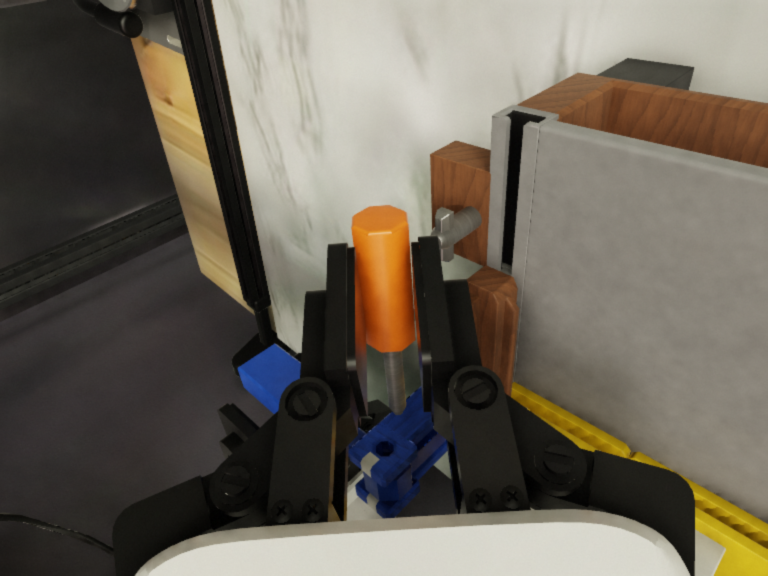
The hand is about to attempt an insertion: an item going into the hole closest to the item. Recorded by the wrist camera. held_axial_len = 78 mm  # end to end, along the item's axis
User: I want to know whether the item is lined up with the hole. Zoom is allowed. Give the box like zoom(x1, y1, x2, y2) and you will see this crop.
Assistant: zoom(320, 340, 470, 490)
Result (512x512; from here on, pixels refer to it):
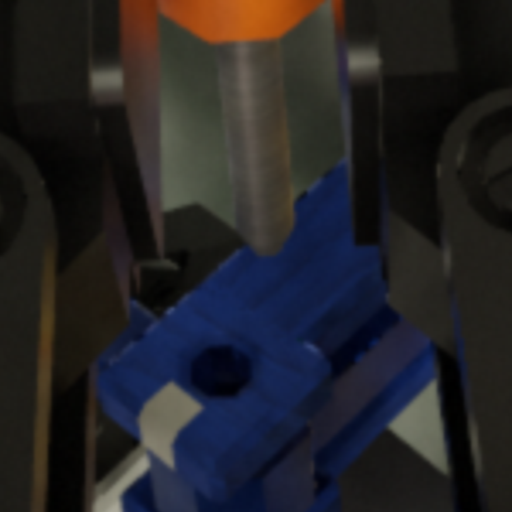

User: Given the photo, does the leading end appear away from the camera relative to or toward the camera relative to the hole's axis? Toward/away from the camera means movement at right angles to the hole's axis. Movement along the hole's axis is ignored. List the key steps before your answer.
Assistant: Leading end at [267, 247], hole at [219, 364]
Gap along the axis ≈ 16.5 mm
Pushed straight in, it lands at [275, 347]
Its miss has a component of 11.0 px away from the camera
Scale that way ≈ 7.76 px/mm
Offset = 11.0 / 7.76 = 1.4 mm
Answer: Away
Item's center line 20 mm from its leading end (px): [254, 109]
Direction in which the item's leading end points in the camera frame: [0.08, 0.80, 0.60]
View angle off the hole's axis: 37°
